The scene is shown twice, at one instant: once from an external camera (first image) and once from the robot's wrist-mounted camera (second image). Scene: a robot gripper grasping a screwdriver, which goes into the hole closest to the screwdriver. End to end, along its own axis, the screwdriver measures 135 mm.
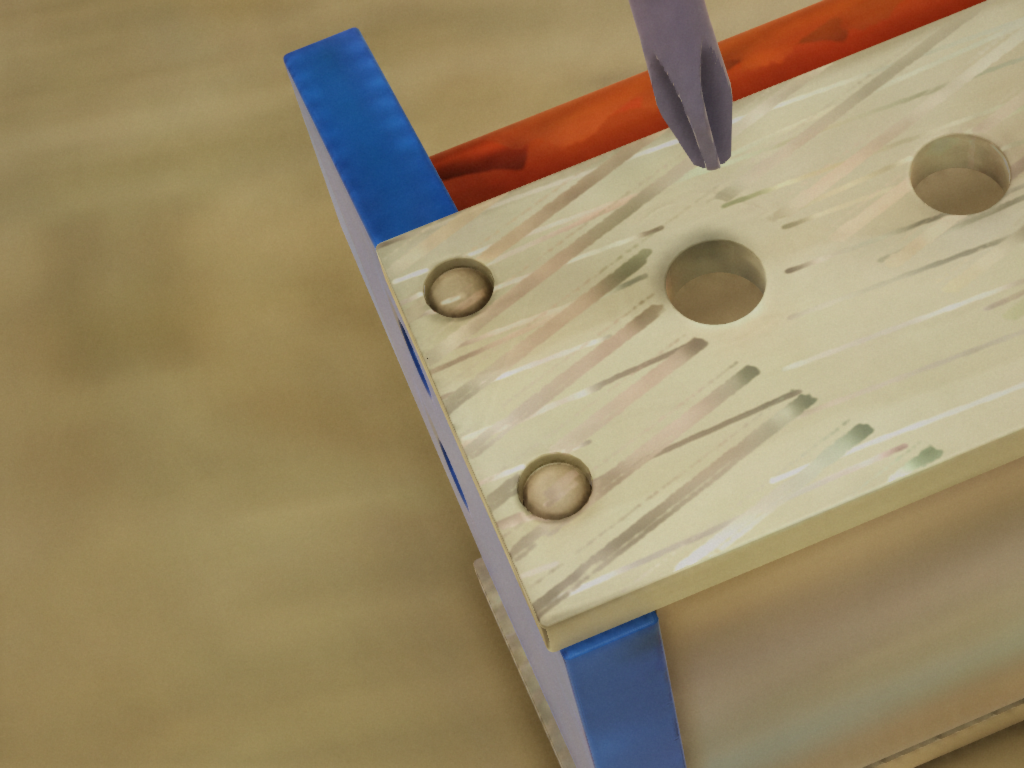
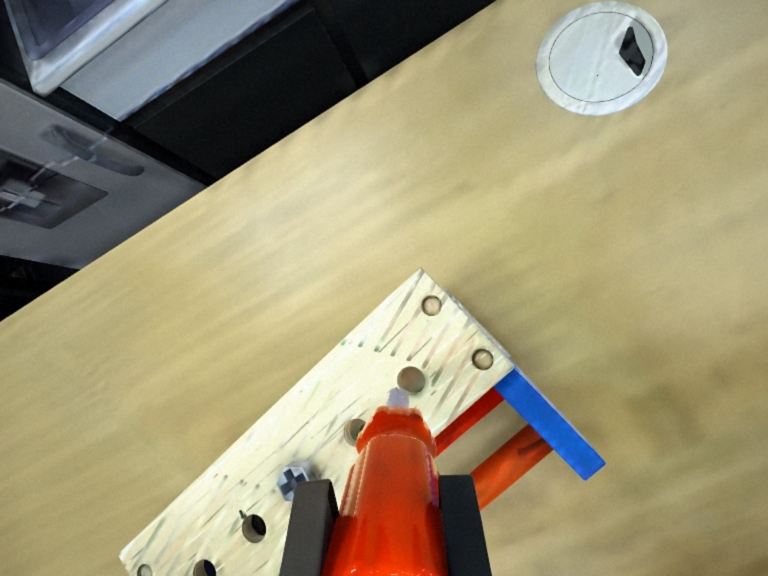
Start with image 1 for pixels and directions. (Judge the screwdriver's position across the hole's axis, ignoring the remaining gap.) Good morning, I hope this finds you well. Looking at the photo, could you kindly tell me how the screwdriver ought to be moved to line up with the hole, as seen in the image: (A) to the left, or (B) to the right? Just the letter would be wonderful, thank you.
A

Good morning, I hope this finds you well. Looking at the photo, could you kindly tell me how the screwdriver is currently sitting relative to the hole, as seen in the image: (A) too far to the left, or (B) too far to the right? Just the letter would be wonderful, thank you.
B

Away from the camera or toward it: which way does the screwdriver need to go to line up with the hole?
toward

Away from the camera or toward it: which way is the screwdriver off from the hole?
away

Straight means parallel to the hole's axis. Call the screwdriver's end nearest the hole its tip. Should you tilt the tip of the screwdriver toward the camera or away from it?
away

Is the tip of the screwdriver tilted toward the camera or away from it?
toward

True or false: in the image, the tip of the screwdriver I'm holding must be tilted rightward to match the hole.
False

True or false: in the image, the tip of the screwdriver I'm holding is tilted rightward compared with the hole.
True
